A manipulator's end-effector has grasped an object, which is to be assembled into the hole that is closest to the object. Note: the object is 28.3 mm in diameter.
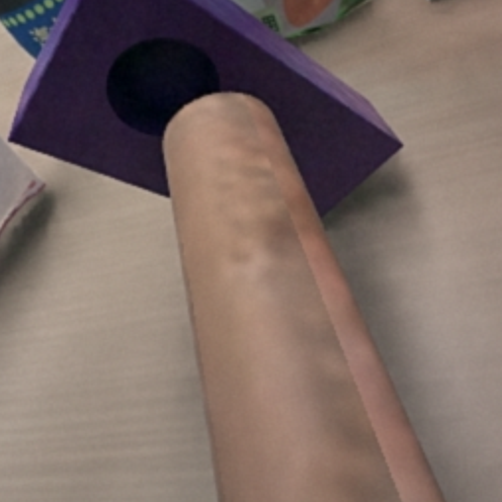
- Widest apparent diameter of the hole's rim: 114 px
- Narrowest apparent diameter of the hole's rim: 98 px
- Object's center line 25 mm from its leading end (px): (243, 217)
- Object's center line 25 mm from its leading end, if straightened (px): (241, 212)
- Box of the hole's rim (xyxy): [106, 37, 220, 136]
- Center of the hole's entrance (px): (164, 91)
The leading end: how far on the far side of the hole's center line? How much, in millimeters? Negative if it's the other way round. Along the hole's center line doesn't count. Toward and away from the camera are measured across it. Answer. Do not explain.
5
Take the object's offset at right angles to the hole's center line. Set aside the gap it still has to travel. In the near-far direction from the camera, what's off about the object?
It's too far from the camera.
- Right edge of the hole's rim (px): (219, 80)
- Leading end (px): (220, 137)
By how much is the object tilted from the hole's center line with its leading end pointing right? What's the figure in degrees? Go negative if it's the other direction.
-1
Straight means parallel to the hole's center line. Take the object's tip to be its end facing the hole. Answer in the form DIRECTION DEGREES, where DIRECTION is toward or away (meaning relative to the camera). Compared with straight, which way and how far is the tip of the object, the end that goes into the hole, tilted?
toward 4
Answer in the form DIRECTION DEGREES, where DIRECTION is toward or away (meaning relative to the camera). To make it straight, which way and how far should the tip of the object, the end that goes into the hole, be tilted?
away 4
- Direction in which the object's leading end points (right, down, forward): [-0.23, -0.73, 0.64]
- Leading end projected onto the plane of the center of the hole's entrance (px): (208, 98)
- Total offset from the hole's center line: 12 mm
